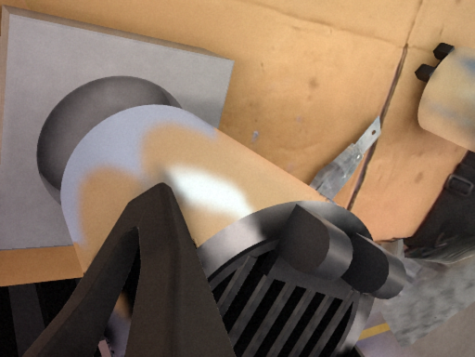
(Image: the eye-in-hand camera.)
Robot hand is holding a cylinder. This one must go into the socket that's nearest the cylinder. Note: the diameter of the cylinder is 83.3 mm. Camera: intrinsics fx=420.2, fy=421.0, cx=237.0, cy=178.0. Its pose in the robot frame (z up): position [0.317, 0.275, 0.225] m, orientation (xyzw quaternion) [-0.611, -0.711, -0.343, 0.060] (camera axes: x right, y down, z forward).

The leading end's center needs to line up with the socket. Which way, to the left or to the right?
Left
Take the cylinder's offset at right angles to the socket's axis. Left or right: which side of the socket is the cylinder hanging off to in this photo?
right
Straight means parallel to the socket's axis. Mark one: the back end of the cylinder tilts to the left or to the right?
left
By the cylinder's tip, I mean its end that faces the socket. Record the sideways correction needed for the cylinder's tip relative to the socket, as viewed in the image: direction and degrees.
Left, 2°
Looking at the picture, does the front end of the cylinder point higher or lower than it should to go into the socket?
lower
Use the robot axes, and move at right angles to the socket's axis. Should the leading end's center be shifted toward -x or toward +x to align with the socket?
-x
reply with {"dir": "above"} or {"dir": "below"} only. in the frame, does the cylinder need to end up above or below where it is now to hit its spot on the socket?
{"dir": "above"}
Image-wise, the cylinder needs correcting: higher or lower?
Higher
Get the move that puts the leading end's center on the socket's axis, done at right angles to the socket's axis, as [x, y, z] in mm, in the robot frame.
[-4.1, -5.2, 0.0]
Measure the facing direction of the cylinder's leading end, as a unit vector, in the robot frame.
[0.05, 0.05, -1.00]
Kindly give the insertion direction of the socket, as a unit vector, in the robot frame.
[0.00, 0.00, -1.00]
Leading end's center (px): (151, 188)
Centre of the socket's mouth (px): (121, 153)
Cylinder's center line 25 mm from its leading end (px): (169, 210)
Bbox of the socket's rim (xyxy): [36, 76, 191, 220]
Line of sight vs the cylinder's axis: 30 deg
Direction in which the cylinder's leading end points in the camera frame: [-0.48, -0.37, 0.80]
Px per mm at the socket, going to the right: 1.8
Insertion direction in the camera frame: [-0.50, -0.41, 0.76]
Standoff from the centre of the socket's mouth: 36 mm
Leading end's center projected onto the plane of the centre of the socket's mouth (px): (129, 160)
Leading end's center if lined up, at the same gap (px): (143, 180)
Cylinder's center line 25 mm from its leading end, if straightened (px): (171, 212)
